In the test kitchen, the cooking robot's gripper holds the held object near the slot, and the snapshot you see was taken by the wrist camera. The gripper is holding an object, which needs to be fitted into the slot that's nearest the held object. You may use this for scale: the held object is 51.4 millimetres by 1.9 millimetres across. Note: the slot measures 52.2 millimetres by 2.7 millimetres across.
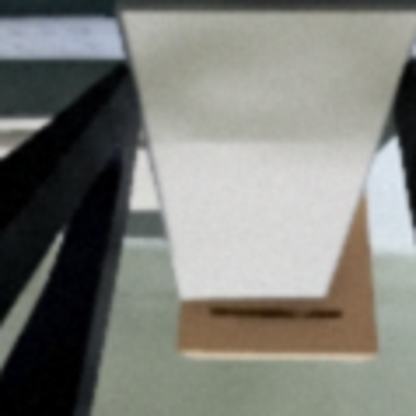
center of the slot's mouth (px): [275, 312]
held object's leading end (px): [253, 295]
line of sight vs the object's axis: 15°
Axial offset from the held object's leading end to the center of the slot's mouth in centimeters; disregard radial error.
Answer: Can't tell exactly when looking along the axis: roughly 2.70 to 5.60 cm. A look from the side would help.
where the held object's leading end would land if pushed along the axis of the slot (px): [256, 305]
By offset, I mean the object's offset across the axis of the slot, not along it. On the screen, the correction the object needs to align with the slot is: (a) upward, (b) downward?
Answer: (b) downward
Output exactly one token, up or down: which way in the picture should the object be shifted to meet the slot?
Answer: down
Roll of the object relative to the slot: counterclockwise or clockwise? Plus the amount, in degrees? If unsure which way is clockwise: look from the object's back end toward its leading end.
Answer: 2° counterclockwise
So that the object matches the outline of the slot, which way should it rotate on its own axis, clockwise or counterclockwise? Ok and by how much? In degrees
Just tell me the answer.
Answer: 2° clockwise
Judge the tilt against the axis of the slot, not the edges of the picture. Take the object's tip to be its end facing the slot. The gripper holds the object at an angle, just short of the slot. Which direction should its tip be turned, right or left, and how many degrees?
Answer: Right, 3 degrees
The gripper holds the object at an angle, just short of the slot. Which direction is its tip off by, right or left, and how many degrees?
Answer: Left, 3 degrees
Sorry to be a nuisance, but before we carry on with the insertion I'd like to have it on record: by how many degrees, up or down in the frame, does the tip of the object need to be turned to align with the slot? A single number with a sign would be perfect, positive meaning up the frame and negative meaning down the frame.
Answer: +8°
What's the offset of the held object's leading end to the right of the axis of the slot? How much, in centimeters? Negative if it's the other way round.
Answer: -0.75
